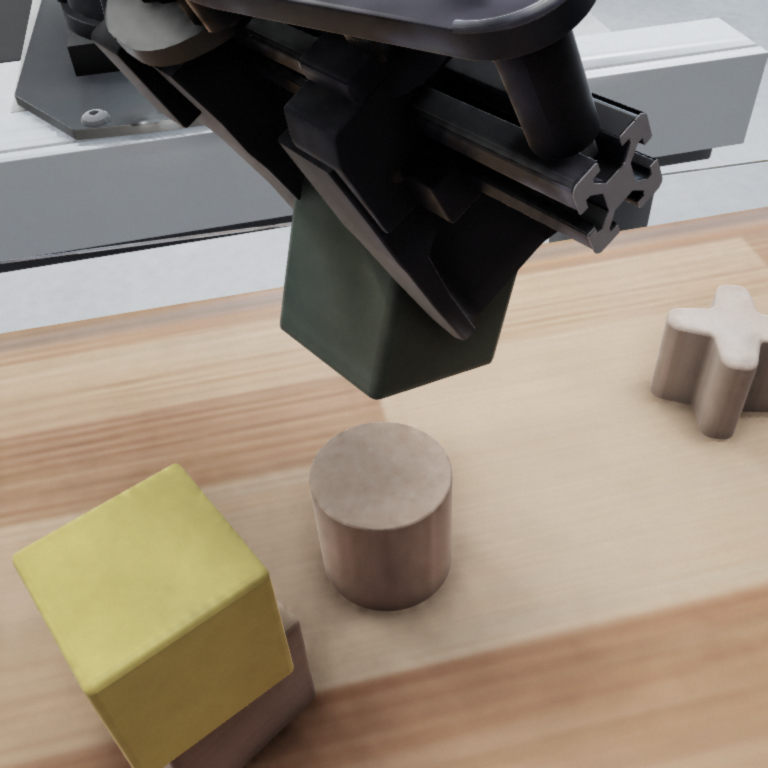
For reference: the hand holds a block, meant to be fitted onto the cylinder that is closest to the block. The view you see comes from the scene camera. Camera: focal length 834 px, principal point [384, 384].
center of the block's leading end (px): [386, 344]
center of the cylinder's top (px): [380, 472]
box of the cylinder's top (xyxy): [308, 420, 452, 529]
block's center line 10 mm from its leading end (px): [396, 293]
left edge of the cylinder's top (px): [308, 476]
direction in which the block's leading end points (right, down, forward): [-0.16, 0.84, 0.52]
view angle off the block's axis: 61°
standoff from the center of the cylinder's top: 31.7 mm
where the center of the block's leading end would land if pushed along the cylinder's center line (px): [393, 464]
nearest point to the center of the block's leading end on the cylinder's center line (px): [371, 352]

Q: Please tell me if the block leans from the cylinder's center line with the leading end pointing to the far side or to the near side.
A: near side

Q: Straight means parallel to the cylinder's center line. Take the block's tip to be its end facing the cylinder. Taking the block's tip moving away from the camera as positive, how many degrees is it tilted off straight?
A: -11°

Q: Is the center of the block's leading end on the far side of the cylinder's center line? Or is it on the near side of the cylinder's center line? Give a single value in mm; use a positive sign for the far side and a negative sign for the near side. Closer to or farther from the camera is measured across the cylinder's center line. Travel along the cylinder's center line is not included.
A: 1.7

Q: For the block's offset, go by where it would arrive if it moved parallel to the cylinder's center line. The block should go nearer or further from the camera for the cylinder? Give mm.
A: Nearer, 1.7 mm.

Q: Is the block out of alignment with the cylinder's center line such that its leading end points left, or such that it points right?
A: left

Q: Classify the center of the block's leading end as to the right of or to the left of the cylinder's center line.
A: right

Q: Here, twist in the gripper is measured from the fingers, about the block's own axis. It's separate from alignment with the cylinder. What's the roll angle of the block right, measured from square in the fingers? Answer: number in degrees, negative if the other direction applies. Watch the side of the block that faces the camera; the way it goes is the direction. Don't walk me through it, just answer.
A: 2
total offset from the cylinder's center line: 3.2 mm
